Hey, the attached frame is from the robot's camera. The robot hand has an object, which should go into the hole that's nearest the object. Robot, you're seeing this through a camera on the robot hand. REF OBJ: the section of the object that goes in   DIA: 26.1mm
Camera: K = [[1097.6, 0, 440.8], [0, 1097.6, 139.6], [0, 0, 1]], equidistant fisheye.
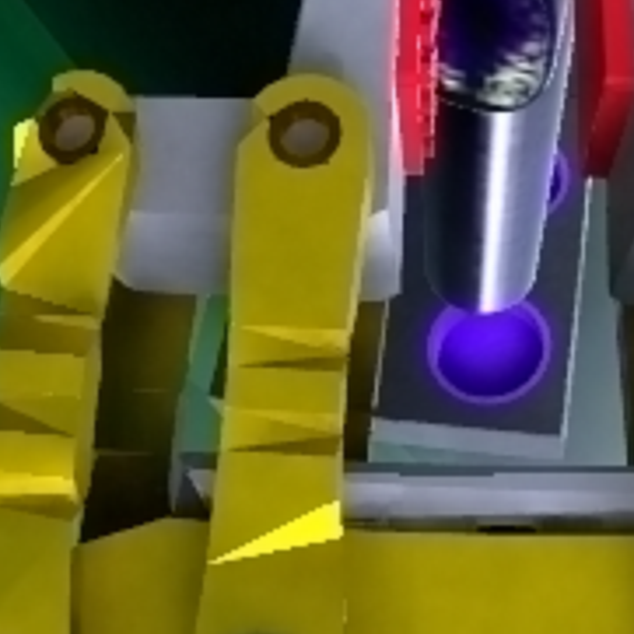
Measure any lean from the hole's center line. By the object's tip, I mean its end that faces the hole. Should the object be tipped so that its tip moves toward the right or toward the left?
Its tip should move toward the right.
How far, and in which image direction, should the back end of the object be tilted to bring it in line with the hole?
6° to the left
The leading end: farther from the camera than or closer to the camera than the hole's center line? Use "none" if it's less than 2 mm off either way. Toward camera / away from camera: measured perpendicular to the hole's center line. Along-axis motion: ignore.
closer
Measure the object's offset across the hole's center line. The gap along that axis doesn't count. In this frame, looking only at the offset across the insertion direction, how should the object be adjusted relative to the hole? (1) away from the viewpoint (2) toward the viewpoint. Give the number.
1
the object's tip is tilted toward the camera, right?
no
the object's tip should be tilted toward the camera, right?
yes
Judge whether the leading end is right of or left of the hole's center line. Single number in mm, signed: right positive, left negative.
+1.5
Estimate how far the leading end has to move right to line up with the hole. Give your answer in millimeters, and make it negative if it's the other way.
-1.5
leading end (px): [480, 265]
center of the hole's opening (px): [488, 346]
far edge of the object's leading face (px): [471, 217]
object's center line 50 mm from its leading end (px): [487, 151]
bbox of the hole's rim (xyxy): [434, 296, 543, 397]
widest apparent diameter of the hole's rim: 110 px
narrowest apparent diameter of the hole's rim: 100 px
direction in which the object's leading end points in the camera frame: [0.00, 0.54, 0.84]
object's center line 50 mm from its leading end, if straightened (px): [460, 148]
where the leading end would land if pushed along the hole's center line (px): [498, 369]
